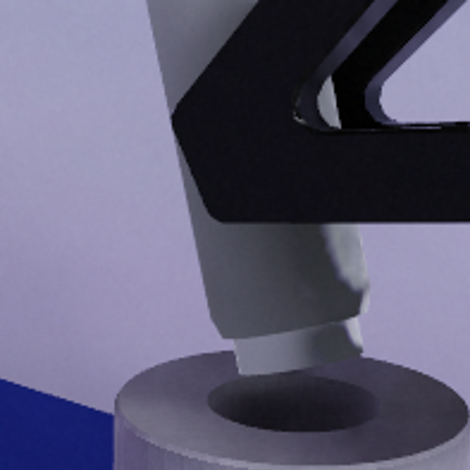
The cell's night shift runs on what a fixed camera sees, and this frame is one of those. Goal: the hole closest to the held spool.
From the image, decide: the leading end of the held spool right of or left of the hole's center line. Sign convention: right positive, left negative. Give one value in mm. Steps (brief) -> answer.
Leading end at [301, 363], hole at [294, 402]
Gap along the axis ≈ 4.8 mm
Pushed straight in, it lands at [300, 403]
Its miss has a component of 5.7 px right
Scale that way ≈ 8.7 px/mm
Offset = 5.7 / 8.7 = 0.7 mm
=> 0.7
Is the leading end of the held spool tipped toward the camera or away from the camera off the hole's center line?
Toward
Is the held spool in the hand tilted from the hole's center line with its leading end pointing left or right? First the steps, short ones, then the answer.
Leading end at [301, 363]
30 mm back along its center line: [251, 101]
If it were straight, that would be at [314, 101]
The difference has a component of 63.9 px left
At about 9.08 px/mm, that's 63.9 / 9.08 = 7.0 mm
Its rear end leans asin(7.0 / 30) = 13° that way, so its leading end points right
=> Right
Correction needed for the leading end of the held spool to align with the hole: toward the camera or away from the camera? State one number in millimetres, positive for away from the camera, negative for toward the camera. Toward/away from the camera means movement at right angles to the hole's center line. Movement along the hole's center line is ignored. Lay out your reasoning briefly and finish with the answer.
Leading end at [301, 363], hole at [294, 402]
Gap along the axis ≈ 4.8 mm
Pushed straight in, it lands at [300, 403]
Its miss has a component of 1.2 px toward the camera
Scale that way ≈ 2.88 px/mm
Offset = 1.2 / 2.88 = 0.4 mm
=> 0.4
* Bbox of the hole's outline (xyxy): [206, 374, 381, 432]
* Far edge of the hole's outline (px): [295, 374]
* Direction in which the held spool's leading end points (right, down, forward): [0.19, 0.97, 0.14]
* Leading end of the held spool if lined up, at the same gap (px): [296, 362]
